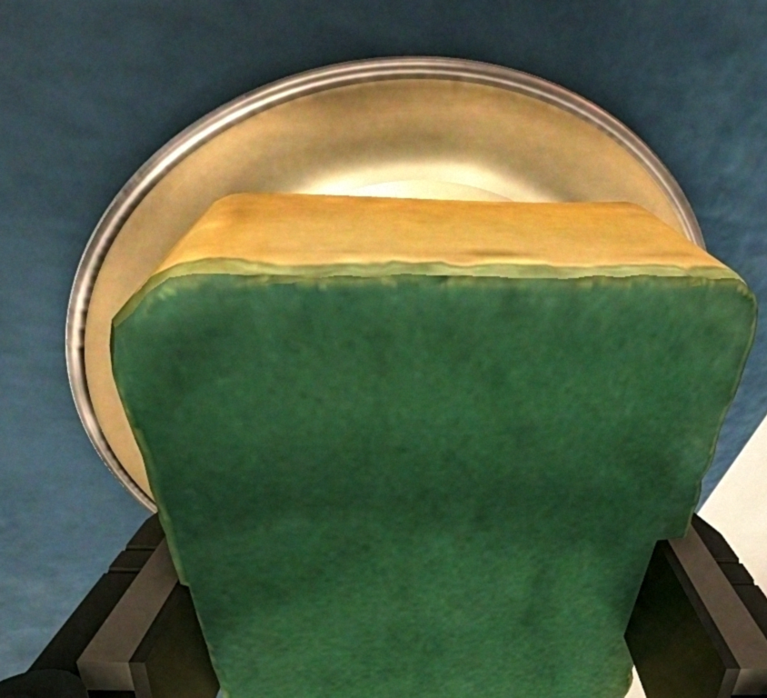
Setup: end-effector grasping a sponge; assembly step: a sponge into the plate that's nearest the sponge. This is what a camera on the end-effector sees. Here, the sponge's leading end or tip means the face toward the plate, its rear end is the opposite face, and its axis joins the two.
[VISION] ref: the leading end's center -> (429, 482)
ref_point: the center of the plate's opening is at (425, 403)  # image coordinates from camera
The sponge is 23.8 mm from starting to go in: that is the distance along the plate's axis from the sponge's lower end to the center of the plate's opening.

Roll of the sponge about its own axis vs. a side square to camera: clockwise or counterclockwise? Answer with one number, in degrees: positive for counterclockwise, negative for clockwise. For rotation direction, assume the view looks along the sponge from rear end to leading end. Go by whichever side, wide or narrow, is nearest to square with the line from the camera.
-10

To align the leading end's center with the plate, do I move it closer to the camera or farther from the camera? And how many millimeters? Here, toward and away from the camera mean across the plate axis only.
Farther, 1 mm

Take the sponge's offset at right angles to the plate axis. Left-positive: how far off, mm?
2 mm

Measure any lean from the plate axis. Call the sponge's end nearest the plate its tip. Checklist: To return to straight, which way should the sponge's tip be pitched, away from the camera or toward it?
The tip should be pitched 5° toward the camera.
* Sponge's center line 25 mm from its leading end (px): (450, 599)
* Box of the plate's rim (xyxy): [84, 79, 700, 578]
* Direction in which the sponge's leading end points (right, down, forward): [-0.18, -0.49, 0.85]
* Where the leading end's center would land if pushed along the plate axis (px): (414, 402)
